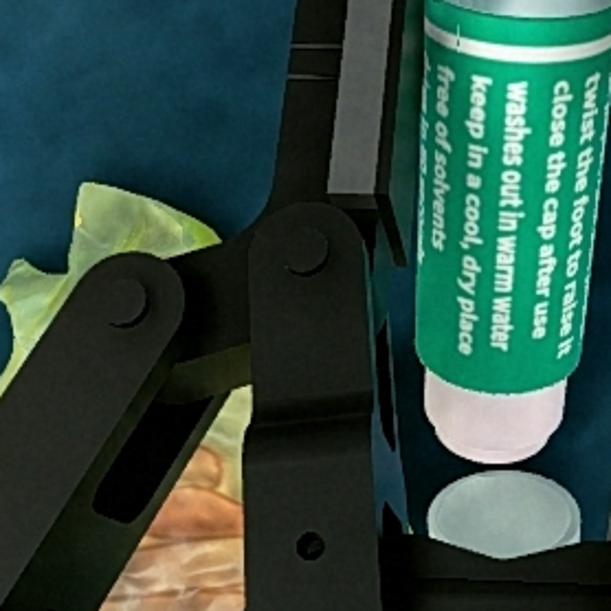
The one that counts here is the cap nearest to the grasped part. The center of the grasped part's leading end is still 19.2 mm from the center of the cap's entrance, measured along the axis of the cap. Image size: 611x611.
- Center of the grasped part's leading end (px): [492, 426]
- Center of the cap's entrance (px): [503, 513]
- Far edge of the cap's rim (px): [502, 474]
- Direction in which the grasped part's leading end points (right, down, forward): [-0.05, 0.86, 0.50]
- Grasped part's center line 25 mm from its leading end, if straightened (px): [489, 289]
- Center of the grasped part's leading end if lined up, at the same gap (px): [502, 419]
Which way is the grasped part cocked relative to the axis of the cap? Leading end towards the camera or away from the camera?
Away
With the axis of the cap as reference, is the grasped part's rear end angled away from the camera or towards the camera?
Towards
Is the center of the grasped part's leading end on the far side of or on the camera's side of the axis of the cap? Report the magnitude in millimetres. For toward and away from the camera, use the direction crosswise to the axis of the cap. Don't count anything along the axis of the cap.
2 mm to the camera's side
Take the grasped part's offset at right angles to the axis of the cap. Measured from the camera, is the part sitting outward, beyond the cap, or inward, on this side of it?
Inward
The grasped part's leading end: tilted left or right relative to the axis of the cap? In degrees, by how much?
4 degrees left
